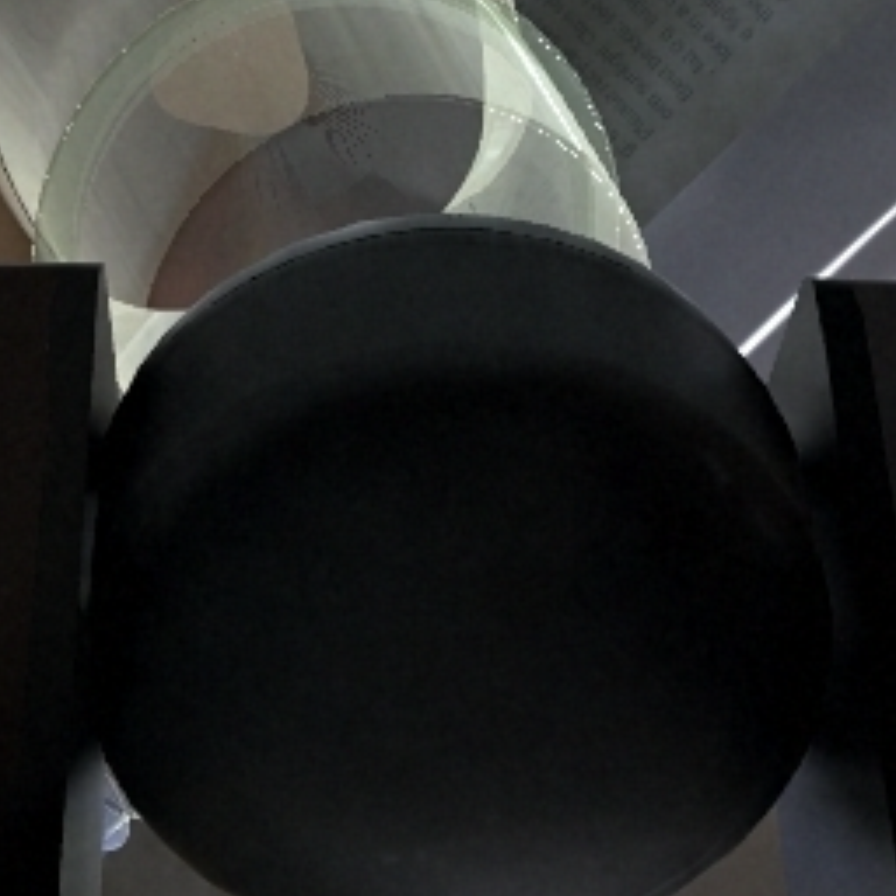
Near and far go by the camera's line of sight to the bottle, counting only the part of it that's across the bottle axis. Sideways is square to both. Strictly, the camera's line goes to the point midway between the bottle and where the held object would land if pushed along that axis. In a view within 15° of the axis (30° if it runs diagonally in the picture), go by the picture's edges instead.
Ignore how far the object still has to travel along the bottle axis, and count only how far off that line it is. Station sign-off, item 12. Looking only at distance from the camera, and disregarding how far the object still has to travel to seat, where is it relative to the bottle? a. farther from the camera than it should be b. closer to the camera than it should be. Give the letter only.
a
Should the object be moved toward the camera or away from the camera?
toward the camera
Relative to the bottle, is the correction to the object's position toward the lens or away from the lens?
Toward the lens
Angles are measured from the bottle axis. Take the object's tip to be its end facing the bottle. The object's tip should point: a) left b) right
a
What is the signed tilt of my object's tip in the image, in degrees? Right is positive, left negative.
11°
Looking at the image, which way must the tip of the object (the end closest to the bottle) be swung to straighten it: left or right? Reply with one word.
left
